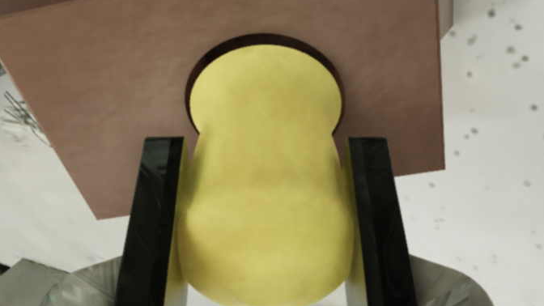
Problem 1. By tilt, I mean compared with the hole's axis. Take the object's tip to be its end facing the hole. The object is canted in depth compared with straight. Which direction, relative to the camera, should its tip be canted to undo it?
Away from the camera

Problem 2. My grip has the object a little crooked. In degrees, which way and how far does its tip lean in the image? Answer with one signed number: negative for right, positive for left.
1.9°

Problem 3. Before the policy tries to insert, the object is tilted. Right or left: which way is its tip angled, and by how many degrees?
Left, 1.9 degrees

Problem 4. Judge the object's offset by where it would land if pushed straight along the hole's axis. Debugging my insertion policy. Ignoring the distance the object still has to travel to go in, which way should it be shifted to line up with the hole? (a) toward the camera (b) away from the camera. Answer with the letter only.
b

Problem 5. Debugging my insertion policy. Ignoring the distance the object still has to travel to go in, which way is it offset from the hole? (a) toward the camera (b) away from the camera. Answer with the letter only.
a

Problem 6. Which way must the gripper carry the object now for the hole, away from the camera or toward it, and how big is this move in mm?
Away from the camera, 0.7 mm.
